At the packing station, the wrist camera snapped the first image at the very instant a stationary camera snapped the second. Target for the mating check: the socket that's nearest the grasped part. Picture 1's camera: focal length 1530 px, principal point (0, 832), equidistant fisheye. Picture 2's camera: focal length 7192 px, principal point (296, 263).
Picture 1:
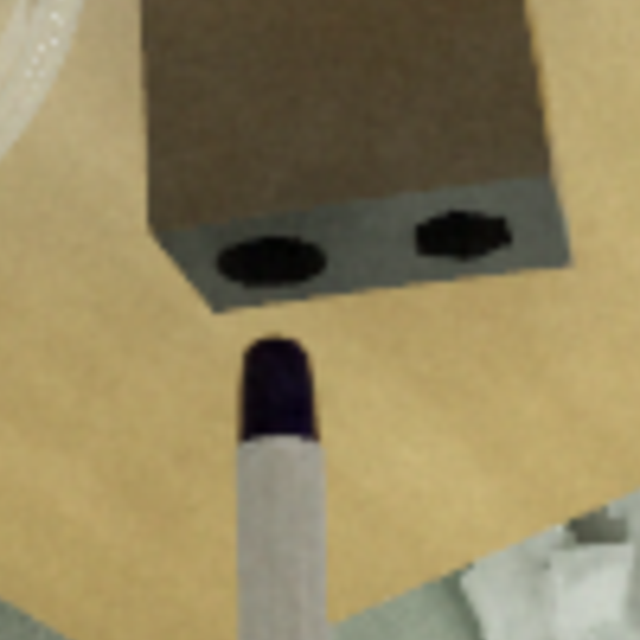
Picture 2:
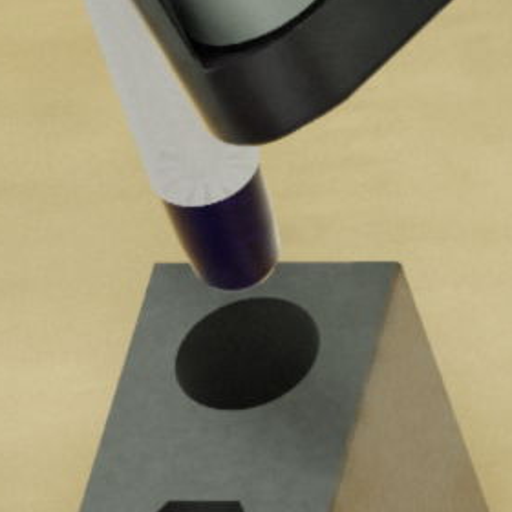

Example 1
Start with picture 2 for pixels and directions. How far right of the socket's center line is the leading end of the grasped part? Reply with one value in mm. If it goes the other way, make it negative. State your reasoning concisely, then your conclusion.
Leading end at (242, 271), socket at (247, 353)
Gap along the axis ≈ 12.2 mm
Pushed straight in, it lands at (275, 358)
Its miss has a component of 24.4 px right
Scale that way ≈ 10.68 px/mm
Offset = 24.4 / 10.68 = 2.3 mm
Answer: 2.3

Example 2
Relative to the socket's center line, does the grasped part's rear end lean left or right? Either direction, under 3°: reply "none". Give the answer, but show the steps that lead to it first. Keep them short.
Leading end at (242, 271)
20 mm back along its center line: (189, 122)
If it were straight, that would be at (186, 124)
The difference has a component of 3.7 px right
At about 11.06 px/mm, that's 3.7 / 11.06 = 0.3 mm
Its rear end leans asin(0.3 / 20) = 1° that way, so its leading end points left
Answer: none

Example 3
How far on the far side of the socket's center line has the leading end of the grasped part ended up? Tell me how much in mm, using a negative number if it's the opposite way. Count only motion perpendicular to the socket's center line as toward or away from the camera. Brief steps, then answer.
Picture 2: leading end at (242, 271), socket at (247, 353)
Picture 1: leading end at (274, 341), socket at (271, 262)
Let g be the gap along the axis, d the offset away from picture 2's camera, and s the offset to the right in picture 2
s ≈ 2.3 mm
In picture 2 it looks 7.2 mm out along the axis: 0.7 g + 0.71 d = 7.2
In picture 1 it looks -0.1 mm across the axis (right is positive): -0.74 d - 0.68 s = -0.1
Solving: g = 12.3 mm, d = -2.0 mm
Answer: -2.0
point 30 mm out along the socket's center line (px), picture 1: (283, 487)
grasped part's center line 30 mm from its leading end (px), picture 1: (281, 578)
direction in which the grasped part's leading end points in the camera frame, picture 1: [0.02, -0.99, 0.11]
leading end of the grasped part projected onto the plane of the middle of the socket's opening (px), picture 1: (269, 252)
